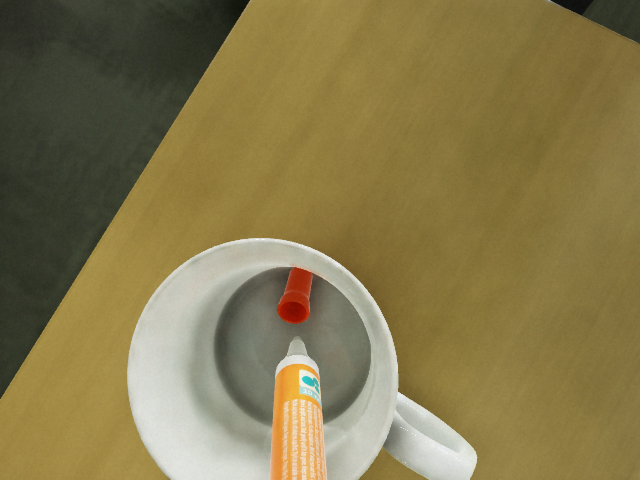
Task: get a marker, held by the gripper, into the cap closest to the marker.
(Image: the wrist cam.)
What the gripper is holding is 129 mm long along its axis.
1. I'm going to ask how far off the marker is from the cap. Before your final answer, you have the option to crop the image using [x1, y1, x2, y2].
[220, 250, 380, 410]
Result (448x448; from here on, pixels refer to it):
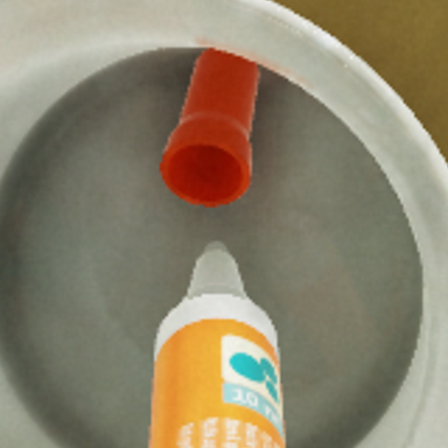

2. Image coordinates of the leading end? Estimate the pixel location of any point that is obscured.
(215, 249)

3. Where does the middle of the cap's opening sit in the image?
(205, 172)

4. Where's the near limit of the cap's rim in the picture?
(210, 145)

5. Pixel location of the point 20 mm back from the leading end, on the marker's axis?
(216, 325)

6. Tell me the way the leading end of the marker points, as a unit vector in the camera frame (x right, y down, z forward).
[-0.05, -0.33, 0.94]

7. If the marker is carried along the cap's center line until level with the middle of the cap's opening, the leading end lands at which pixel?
(231, 163)

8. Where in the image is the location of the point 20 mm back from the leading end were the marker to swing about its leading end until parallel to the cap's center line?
(196, 353)

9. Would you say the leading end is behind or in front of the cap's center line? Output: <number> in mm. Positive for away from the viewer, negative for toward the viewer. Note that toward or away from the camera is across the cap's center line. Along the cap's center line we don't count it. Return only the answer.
-3.2

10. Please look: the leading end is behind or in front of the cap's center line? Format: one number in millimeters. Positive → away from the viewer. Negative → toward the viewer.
-3.2

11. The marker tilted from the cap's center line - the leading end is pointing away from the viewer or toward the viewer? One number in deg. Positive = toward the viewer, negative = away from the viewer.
-17

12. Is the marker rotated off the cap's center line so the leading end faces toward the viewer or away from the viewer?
away

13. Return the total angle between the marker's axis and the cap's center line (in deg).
18°
